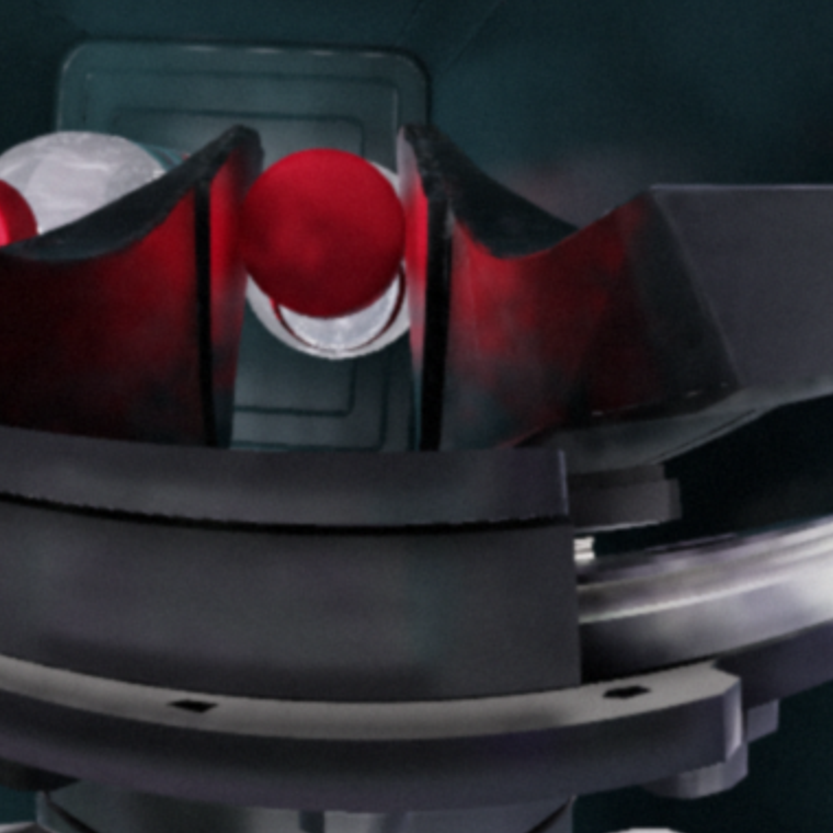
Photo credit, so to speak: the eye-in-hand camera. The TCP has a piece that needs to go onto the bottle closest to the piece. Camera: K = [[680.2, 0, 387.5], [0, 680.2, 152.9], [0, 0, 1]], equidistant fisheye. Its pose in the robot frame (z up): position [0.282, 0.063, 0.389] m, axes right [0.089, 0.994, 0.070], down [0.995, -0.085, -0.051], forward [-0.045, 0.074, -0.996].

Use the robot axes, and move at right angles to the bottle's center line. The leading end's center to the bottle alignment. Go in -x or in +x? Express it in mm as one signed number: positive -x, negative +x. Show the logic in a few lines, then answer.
Move right ≈ 1.9 mm, along [0.09, 1.00, 0.00]
Move down in the image ≈ 11.6 mm, along [1.00, -0.09, 0.00]
x: 1.9 × 0.09 + 11.6 × 1.0 = 11.8 mm
Answer: -11.8
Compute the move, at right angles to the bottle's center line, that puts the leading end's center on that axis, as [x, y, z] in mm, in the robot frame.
[11.8, 0.8, 0.0]
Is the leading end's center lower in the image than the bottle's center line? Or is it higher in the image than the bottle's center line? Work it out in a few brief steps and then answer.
Leading end at [326, 240], bottle at [336, 293]
Gap along the axis ≈ 5.5 mm
Pushed straight on, it lands at [327, 238]
Its miss has a component of 55.6 px up in the image
Scale that way ≈ 4.78 px/mm
Offset = 55.6 / 4.78 = 11.6 mm
Answer: Higher
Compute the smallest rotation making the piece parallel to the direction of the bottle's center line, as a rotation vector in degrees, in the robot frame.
[-3, 13, 0]
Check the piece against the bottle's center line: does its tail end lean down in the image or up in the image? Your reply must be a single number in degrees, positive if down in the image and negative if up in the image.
-13
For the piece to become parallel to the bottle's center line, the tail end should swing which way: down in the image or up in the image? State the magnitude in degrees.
Down, 13°
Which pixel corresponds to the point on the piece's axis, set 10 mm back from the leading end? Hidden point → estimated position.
[321, 231]
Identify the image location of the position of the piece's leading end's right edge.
[406, 239]
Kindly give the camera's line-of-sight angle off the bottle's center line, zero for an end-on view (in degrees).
9°
